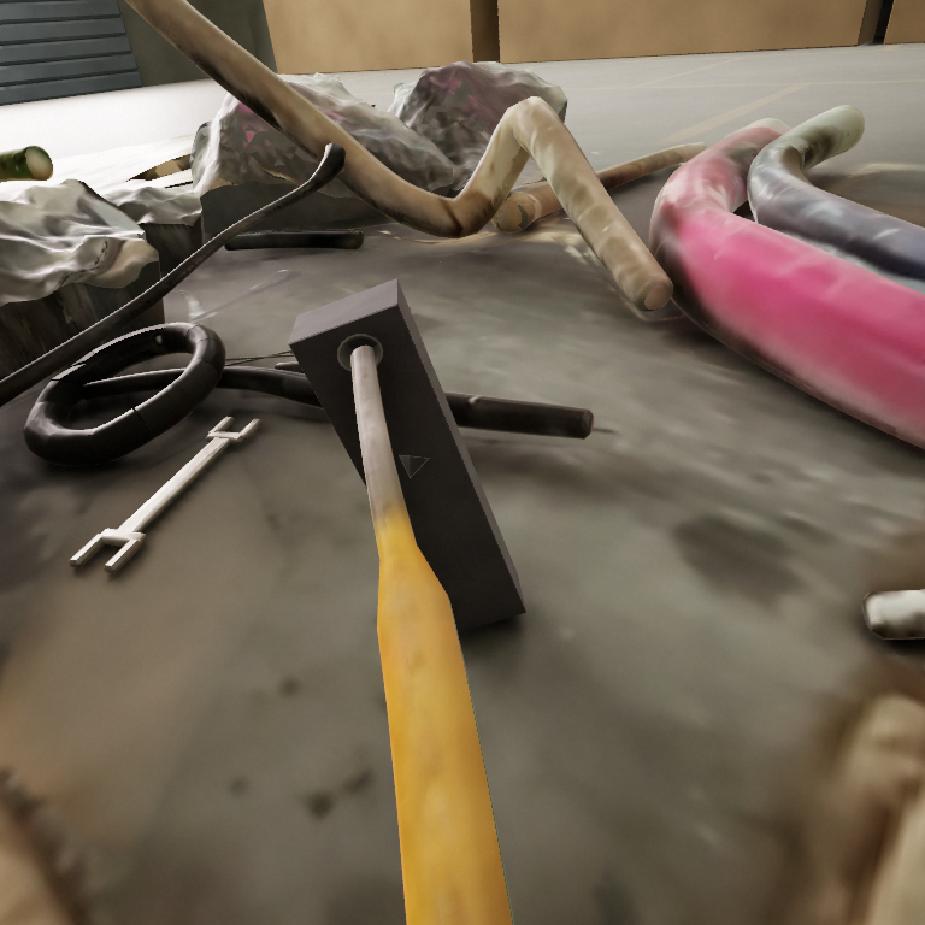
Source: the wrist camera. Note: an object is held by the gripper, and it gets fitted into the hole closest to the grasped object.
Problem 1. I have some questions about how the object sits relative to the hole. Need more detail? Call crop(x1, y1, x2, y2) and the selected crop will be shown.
crop(300, 300, 430, 430)
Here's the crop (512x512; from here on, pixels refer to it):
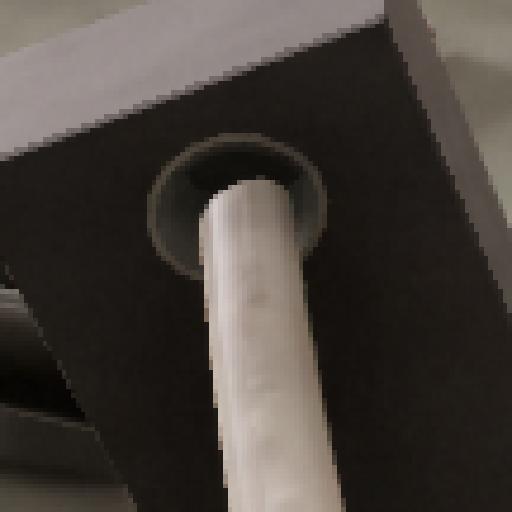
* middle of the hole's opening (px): (237, 212)
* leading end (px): (245, 208)
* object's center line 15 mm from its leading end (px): (272, 379)
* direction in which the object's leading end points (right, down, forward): [-0.20, -0.67, 0.72]
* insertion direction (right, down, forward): [-0.09, -0.56, 0.82]
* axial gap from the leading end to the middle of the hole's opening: 3.8 mm
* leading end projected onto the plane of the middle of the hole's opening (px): (248, 178)
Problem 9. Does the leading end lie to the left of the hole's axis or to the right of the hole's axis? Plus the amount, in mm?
right, 0.4 mm
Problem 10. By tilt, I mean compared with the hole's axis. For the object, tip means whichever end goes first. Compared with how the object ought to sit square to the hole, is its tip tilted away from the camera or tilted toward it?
Toward it
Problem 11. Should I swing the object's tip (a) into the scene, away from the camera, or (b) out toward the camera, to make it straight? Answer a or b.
a
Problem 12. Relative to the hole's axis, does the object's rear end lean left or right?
right
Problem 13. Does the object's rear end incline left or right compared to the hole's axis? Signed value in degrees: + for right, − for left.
8
